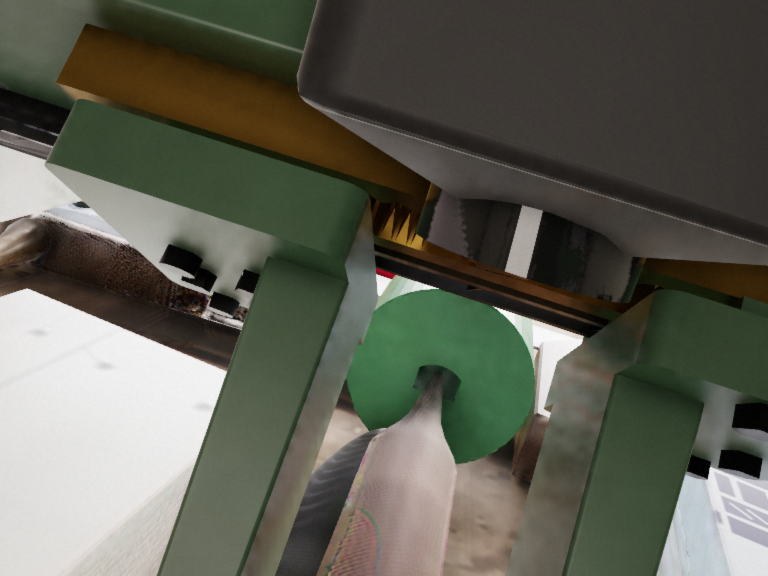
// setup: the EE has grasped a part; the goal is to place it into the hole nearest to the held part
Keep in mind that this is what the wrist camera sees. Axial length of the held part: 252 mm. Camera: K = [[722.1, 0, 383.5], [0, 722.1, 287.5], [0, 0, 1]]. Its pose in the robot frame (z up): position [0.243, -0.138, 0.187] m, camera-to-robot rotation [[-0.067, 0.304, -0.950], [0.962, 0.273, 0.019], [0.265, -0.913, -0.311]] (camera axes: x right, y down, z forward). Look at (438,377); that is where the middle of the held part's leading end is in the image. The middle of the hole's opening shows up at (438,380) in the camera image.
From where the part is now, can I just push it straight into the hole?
Yes. It's lined up and straight, so push it straight in.

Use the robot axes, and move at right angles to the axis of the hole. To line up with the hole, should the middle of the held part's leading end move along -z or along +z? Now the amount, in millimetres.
2 mm -z

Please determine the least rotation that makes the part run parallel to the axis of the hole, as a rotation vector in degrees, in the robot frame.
[0, 0, 0]

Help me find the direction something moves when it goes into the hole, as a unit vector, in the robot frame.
[-0.99, 0.12, 0.00]

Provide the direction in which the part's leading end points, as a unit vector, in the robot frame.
[-0.99, 0.13, 0.00]

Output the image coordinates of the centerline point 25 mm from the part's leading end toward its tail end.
(427,411)

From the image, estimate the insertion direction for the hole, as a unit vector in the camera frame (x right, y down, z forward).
[0.18, -0.27, 0.95]

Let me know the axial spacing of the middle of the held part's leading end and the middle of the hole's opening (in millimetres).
1

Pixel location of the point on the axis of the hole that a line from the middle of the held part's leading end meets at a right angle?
(437,381)

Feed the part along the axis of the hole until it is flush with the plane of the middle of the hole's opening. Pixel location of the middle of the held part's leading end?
(438,375)
